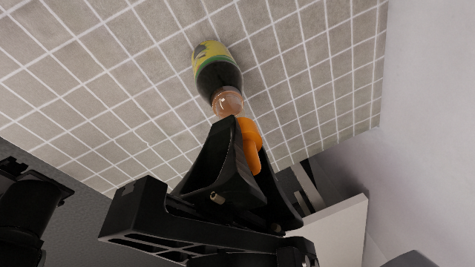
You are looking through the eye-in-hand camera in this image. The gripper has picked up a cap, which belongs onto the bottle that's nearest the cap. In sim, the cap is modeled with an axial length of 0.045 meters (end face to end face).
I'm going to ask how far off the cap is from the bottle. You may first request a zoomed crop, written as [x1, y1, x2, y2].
[160, 60, 300, 200]
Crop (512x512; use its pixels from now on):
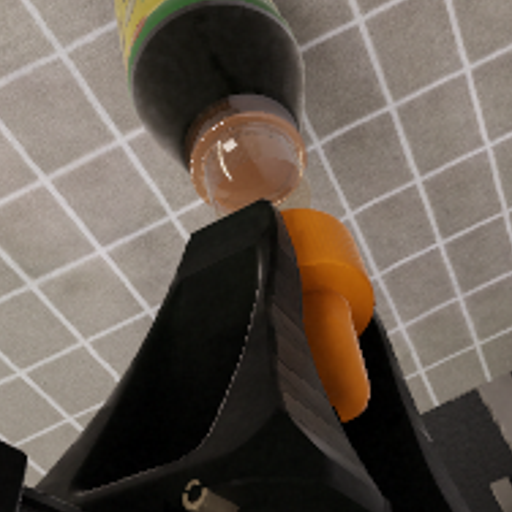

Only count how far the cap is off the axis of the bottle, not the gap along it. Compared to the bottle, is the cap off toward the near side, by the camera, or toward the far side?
Toward the far side, 2 mm.

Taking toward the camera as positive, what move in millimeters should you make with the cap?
2 mm

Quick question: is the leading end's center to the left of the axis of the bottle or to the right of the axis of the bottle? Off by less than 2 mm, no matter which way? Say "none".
none

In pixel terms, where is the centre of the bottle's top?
(251, 171)

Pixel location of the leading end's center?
(288, 263)

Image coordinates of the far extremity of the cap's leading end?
(305, 309)

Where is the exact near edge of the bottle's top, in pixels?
(236, 131)

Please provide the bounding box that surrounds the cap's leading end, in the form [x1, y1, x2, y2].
[219, 206, 354, 315]

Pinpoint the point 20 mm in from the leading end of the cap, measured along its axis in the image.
(311, 322)

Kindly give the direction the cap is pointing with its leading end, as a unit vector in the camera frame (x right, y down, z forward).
[-0.24, -0.62, 0.75]

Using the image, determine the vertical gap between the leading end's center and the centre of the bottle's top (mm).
38

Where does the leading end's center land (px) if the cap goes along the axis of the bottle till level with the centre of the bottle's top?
(254, 176)
